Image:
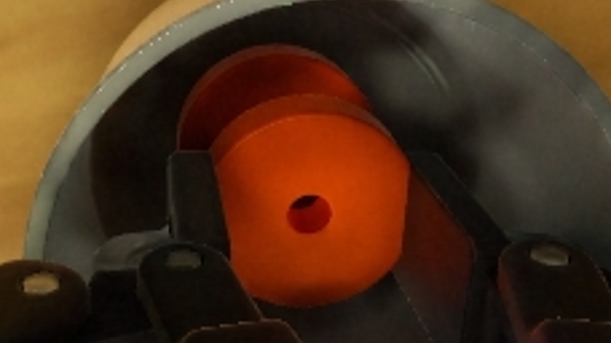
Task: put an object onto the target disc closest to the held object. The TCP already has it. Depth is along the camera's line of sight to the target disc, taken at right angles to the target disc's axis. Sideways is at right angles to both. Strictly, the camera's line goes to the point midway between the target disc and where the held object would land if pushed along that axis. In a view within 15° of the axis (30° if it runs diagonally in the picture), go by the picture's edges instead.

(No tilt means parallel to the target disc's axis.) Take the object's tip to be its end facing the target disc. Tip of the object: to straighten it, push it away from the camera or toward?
Away
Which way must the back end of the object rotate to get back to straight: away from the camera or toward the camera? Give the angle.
Toward the camera, 4°
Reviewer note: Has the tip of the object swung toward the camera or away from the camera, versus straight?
The tip has swung 4° toward the camera.
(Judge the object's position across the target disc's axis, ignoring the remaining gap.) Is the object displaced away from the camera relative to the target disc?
Yes
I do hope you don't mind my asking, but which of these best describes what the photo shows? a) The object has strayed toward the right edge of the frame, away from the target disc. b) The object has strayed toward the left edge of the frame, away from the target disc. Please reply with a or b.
a
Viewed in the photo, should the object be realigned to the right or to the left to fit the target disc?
Left
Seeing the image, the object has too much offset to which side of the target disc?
The right
